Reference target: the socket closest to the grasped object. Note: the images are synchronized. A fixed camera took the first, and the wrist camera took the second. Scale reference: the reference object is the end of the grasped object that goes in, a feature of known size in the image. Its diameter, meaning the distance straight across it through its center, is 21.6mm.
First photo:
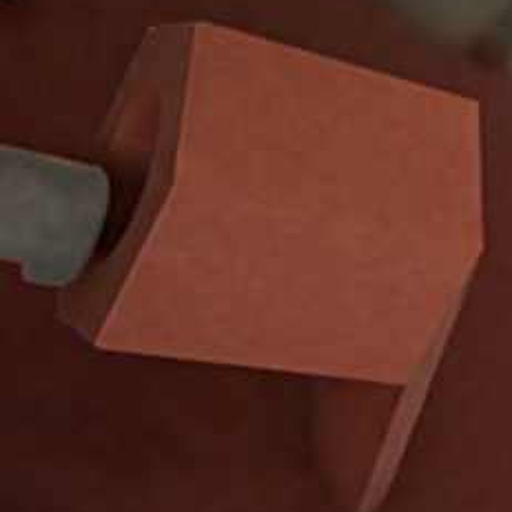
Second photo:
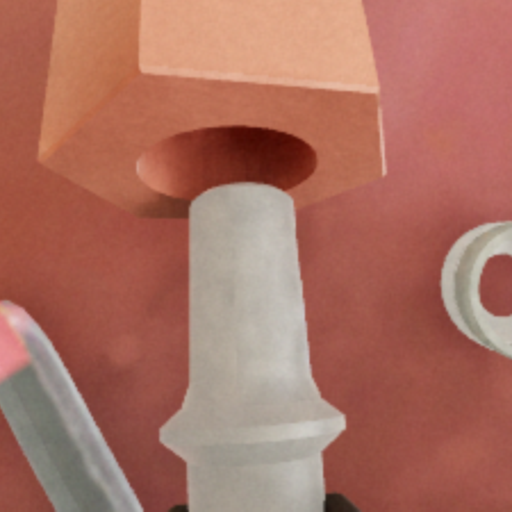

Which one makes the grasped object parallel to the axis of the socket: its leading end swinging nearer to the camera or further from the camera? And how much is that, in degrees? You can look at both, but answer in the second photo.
nearer, 1.6°

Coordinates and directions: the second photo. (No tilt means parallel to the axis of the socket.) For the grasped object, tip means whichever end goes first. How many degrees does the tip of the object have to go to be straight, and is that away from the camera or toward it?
1.6°, toward the camera

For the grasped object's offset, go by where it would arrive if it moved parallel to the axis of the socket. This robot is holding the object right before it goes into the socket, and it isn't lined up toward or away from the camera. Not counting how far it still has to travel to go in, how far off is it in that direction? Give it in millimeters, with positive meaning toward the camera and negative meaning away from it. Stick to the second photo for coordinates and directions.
-10.5 mm

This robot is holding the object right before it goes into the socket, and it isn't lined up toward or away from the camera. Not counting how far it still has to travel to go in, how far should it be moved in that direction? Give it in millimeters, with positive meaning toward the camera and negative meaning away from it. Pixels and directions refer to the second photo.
+10.5 mm

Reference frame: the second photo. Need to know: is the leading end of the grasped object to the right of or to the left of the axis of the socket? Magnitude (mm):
right, 1.6 mm

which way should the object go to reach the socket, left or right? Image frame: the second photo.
left
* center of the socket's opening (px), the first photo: (123, 172)
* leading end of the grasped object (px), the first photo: (86, 227)
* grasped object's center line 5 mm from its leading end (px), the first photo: (47, 219)
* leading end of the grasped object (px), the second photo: (241, 201)
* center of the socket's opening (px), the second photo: (228, 170)
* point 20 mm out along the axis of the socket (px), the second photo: (236, 320)
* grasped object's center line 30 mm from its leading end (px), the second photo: (252, 411)
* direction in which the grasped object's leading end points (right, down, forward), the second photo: [-0.07, -0.91, 0.41]
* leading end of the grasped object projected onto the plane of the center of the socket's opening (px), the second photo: (241, 197)
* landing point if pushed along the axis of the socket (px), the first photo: (92, 228)

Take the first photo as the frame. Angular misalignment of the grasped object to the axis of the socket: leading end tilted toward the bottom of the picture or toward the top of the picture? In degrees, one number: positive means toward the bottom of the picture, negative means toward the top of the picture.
1.4

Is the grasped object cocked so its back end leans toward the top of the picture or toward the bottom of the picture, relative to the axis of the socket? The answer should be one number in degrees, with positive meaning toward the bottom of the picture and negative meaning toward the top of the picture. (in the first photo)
-1.4
